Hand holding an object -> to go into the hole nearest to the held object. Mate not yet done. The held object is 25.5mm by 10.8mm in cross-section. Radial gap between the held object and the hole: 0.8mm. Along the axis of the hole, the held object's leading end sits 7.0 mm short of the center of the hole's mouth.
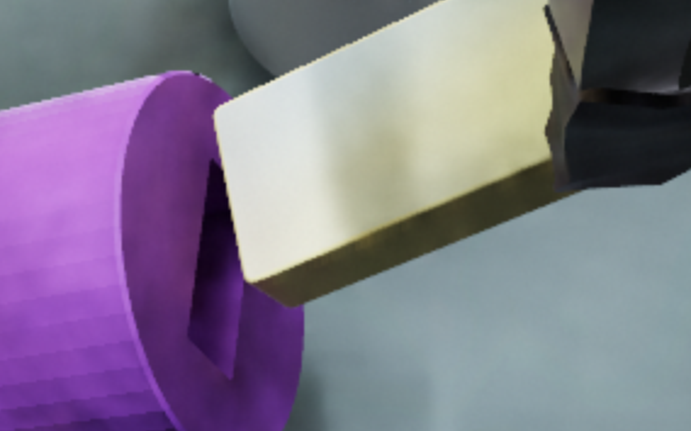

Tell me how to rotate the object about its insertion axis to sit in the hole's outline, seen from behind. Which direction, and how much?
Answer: Clockwise, 10 degrees

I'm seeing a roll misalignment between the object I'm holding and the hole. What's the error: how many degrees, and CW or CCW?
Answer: 10° CCW

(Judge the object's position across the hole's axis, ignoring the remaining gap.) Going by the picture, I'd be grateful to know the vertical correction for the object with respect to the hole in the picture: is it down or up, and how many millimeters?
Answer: Down, 6.7 mm

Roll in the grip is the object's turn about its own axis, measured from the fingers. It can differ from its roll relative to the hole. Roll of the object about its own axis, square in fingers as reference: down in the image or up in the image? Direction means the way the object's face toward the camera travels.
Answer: down

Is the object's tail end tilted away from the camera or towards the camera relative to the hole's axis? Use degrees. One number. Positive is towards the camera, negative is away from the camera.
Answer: -3

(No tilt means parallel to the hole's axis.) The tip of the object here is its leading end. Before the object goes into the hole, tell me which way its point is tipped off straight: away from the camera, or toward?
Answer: Toward

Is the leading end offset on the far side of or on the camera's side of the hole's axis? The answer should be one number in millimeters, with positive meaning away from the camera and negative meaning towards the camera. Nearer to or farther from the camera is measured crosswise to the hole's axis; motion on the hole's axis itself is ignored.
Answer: -3.8

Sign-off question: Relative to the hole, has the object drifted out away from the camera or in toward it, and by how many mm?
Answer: In toward the camera, 3.8 mm

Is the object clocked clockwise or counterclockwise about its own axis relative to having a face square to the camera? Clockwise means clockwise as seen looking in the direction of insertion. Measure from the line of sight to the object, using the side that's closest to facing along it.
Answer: clockwise

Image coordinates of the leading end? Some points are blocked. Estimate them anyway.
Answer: (247, 210)

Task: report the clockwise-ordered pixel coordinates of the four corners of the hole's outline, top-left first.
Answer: (210, 156), (252, 205), (232, 381), (186, 337)

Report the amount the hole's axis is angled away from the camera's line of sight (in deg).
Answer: 64

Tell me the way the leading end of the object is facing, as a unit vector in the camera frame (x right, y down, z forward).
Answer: [-0.85, 0.32, 0.41]

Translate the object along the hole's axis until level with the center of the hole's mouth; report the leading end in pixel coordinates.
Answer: (199, 219)

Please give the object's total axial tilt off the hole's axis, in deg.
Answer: 13
